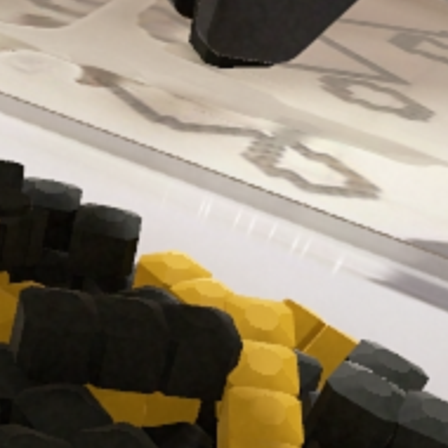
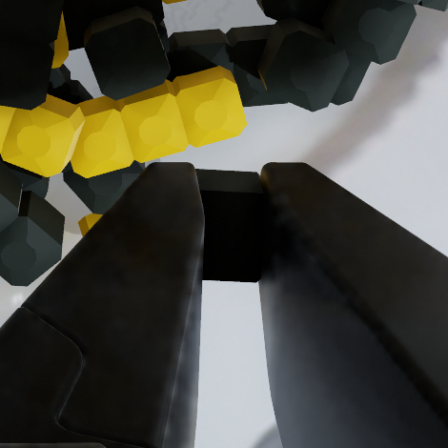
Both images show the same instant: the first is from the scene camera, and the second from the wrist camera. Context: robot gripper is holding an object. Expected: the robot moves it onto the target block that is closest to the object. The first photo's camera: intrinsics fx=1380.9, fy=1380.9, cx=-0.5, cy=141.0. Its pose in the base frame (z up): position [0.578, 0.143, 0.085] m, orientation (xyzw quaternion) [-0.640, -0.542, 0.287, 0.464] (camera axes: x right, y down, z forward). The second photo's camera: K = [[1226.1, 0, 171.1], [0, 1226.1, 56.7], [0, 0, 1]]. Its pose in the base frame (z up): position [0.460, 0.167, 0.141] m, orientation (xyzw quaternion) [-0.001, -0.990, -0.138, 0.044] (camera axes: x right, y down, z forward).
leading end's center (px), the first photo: (232, 52)
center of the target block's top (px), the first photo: (209, 288)
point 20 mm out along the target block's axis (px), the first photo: (244, 135)
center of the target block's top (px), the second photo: (156, 130)
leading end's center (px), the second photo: (222, 213)
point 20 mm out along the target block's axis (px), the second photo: (171, 196)
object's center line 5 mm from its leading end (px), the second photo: (227, 231)
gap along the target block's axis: 28.4 mm
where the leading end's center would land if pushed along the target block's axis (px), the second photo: (191, 117)
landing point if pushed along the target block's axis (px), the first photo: (184, 270)

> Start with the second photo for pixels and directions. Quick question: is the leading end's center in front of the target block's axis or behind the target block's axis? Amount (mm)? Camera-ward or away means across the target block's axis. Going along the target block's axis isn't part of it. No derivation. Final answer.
in front, 0.5 mm

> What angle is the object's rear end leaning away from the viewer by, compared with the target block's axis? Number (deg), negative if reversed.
-4

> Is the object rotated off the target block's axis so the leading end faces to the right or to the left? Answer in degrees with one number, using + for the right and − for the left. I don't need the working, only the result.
+1

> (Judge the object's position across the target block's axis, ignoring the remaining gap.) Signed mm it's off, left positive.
-4.4 mm

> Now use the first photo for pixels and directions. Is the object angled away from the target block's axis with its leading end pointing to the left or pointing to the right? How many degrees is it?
right, 2°

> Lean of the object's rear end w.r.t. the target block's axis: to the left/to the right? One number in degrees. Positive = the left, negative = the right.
+2

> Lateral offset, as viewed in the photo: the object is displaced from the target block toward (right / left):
Left
